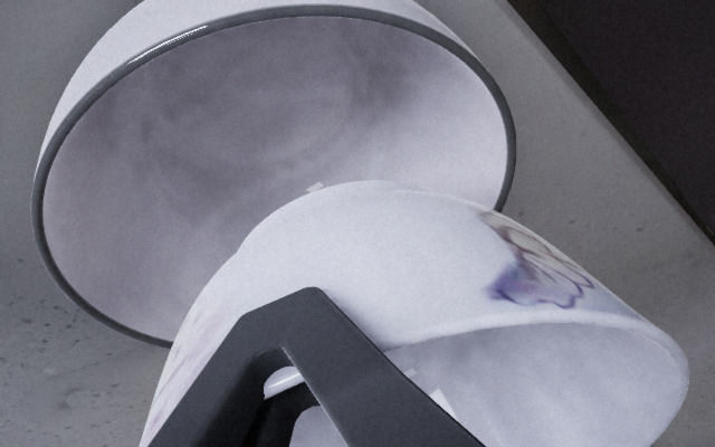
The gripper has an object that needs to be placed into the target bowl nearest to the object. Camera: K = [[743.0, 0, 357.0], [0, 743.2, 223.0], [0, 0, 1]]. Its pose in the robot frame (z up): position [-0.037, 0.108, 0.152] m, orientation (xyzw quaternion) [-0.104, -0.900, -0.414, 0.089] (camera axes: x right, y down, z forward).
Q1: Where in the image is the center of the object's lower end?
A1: (345, 261)

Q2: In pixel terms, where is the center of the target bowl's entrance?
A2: (291, 220)

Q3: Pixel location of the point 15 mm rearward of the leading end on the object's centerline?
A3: (360, 309)

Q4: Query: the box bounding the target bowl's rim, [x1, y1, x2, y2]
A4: [41, 20, 509, 351]

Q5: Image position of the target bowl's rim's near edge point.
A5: (229, 28)

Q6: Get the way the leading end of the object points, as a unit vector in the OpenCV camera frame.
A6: [-0.25, -0.73, 0.63]

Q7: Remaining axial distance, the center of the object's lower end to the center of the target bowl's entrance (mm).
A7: 1 mm

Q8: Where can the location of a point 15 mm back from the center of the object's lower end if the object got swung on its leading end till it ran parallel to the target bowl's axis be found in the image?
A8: (360, 309)

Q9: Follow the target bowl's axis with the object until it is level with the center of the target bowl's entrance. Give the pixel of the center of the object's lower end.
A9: (344, 257)

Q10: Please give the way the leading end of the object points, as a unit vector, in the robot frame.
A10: [0.00, -0.01, -1.00]

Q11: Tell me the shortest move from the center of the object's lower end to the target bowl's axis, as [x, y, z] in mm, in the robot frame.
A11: [10.2, -18.7, 0.0]

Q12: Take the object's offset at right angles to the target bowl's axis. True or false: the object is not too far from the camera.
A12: False

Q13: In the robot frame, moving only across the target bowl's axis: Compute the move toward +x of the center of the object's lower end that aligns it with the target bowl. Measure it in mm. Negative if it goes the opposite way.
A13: 10

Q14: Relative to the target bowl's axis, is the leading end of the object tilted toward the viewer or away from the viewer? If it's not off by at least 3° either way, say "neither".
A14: neither

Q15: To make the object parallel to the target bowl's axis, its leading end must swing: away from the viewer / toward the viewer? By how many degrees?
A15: away, 1°

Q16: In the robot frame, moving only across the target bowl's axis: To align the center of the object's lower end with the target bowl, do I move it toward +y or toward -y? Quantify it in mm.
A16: -y, 19 mm
